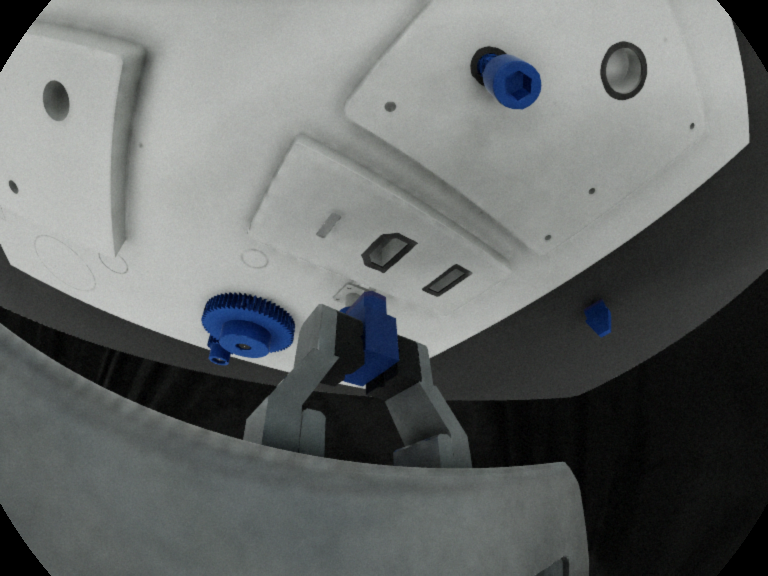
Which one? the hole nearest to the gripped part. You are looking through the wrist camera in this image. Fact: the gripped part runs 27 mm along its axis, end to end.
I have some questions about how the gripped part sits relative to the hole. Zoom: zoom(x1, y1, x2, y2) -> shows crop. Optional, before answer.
zoom(270, 210, 490, 430)
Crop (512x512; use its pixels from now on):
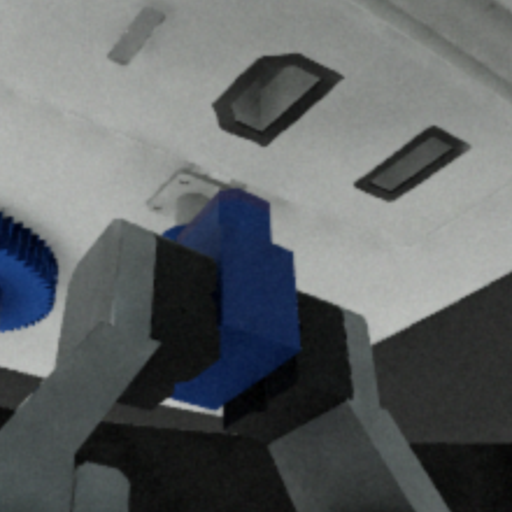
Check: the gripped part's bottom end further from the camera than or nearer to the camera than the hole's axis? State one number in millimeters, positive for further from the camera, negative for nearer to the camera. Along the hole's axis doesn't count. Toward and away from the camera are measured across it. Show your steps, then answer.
Leading end at [218, 223], hole at [270, 98]
Gap along the axis ≈ 27.2 mm
Pushed straight in, it lands at [218, 96]
Its miss has a component of 3.3 px nearer to the camera
Scale that way ≈ 3.75 px/mm
Offset = 3.3 / 3.75 = 0.9 mm
Final answer: -0.9
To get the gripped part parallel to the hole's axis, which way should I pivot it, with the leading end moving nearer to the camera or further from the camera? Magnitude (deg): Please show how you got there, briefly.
Leading end at [218, 223]
20 mm back along its center line: [218, 330]
If it were straight, that would be at [219, 340]
The difference has a component of 8.1 px nearer to the camera
At about 2.85 px/mm, that's 8.1 / 2.85 = 2.8 mm
Its tail end leans asin(2.8 / 20) = 8° that way, so its leading end points further from the camera
Final answer: nearer, 8°
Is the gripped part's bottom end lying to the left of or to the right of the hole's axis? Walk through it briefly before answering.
Leading end at [218, 223], hole at [270, 98]
Gap along the axis ≈ 27.2 mm
Pushed straight in, it lands at [218, 96]
Its miss has a component of 51.3 px to the left
Scale that way ≈ 5.51 px/mm
Offset = 51.3 / 5.51 = 9.3 mm
Final answer: left
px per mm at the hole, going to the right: 5.5
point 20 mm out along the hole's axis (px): [275, 187]
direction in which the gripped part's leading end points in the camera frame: [-0.04, -0.71, 0.70]
